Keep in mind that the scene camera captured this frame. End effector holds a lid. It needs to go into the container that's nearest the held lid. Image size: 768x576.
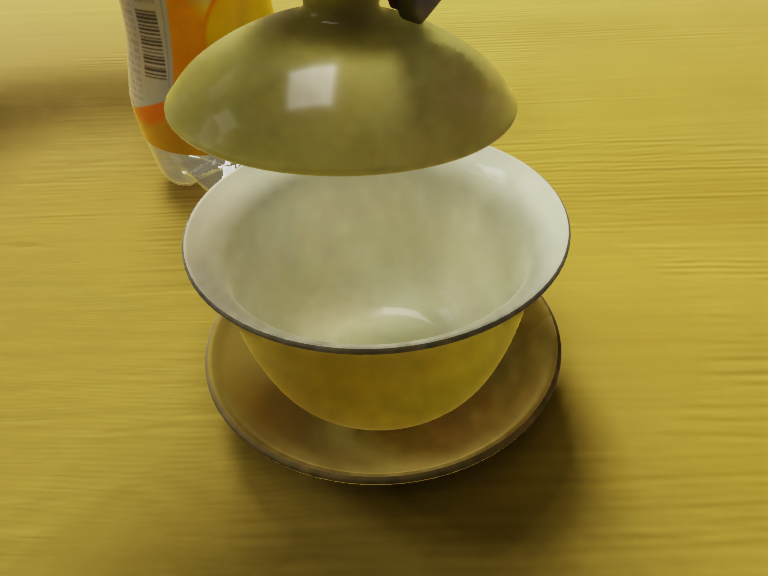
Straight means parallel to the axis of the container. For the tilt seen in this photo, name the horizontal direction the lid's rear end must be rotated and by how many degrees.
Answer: Left, 3.5°

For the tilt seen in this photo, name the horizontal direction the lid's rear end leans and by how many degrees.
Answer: Right, 3.5°

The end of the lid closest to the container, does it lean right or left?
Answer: It leans left.

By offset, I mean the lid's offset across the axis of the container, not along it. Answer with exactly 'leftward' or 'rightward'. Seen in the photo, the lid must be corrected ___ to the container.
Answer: rightward

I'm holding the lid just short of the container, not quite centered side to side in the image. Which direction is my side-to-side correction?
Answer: Rightward.

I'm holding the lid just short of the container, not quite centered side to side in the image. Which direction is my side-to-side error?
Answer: Leftward.

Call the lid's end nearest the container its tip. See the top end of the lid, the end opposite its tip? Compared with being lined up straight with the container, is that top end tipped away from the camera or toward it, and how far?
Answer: Away from the camera, 3.6 degrees.

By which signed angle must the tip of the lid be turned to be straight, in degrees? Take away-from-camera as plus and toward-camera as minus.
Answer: +3.6°

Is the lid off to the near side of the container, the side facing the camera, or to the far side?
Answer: far

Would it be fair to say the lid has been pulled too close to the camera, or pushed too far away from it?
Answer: pushed
